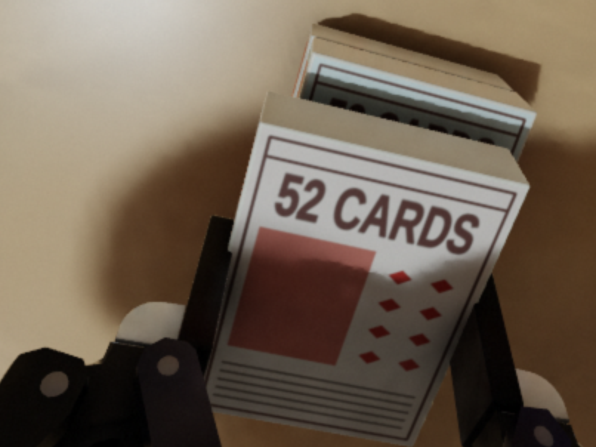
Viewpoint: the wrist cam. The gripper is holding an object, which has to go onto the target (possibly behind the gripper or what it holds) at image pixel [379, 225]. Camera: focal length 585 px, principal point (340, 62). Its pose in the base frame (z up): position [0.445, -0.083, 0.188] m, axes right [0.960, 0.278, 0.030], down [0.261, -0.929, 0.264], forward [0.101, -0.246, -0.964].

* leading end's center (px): (344, 258)
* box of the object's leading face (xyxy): [200, 89, 509, 392]
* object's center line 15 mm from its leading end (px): (345, 297)
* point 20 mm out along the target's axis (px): (386, 266)
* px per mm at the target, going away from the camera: 3.1
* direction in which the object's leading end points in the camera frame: [-0.02, -0.35, 0.94]
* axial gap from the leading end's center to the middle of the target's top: 6 mm
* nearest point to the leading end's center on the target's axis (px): (381, 237)
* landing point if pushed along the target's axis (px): (343, 245)
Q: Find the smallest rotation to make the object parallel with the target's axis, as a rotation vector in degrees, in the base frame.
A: [-5, -1, 0]
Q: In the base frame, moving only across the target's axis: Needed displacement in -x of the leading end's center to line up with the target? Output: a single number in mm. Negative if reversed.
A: -8
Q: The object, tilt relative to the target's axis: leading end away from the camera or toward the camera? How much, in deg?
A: toward, 5.3°
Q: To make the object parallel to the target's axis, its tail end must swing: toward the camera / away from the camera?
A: toward
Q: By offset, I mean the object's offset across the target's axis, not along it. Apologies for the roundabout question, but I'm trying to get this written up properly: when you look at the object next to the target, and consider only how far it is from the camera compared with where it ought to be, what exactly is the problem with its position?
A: It's too far from the camera
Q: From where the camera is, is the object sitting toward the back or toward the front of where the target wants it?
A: back
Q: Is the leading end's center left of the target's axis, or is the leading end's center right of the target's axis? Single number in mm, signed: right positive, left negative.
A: -11
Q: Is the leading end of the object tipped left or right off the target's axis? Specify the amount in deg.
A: right, 1.1°
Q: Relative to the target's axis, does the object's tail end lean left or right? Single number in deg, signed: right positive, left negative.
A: -1.1
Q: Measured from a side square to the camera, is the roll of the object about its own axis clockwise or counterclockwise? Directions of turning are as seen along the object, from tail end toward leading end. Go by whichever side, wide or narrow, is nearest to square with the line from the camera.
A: clockwise
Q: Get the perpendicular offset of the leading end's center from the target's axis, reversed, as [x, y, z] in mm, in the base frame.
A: [8.2, 9.0, 0.0]
